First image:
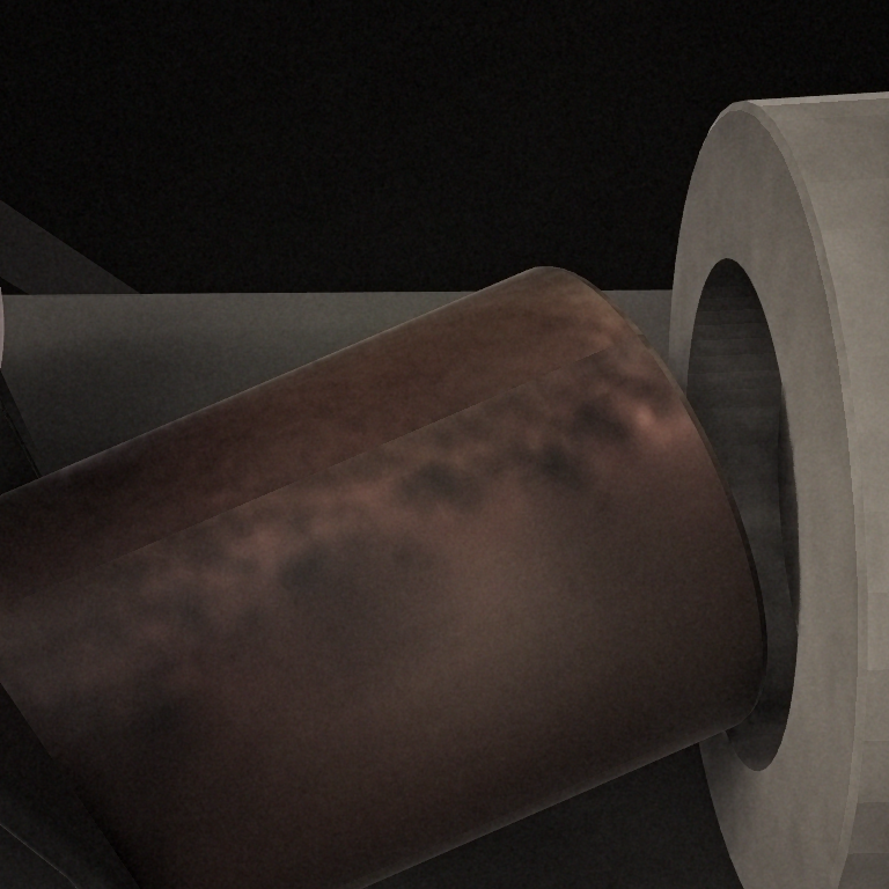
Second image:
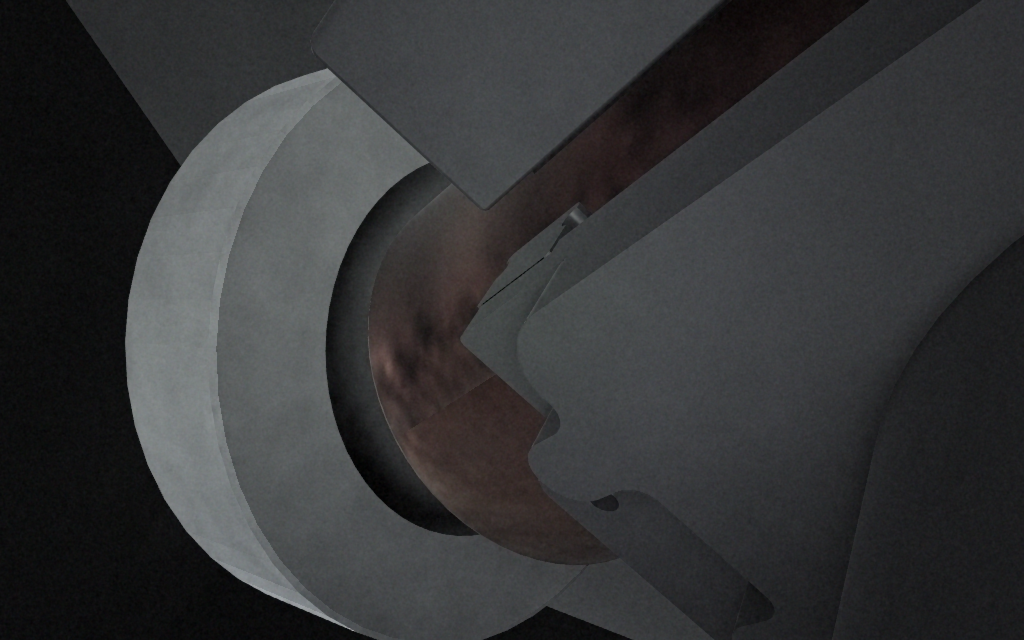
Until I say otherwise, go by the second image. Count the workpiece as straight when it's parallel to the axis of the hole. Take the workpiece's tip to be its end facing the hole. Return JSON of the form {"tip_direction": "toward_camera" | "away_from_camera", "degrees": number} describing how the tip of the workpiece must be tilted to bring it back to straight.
{"tip_direction": "toward_camera", "degrees": 11}
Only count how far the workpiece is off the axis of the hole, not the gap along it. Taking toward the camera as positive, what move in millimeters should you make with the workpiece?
1.3 mm
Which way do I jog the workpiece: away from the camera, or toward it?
toward
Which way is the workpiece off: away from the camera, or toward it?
away
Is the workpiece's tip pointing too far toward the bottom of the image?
Yes
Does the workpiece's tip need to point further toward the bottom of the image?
No
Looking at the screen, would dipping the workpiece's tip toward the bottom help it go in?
No
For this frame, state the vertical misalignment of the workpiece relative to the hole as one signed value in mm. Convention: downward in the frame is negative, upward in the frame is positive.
-3.5 mm
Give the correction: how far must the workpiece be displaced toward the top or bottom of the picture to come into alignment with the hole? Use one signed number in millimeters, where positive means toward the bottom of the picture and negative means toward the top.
-3.5 mm
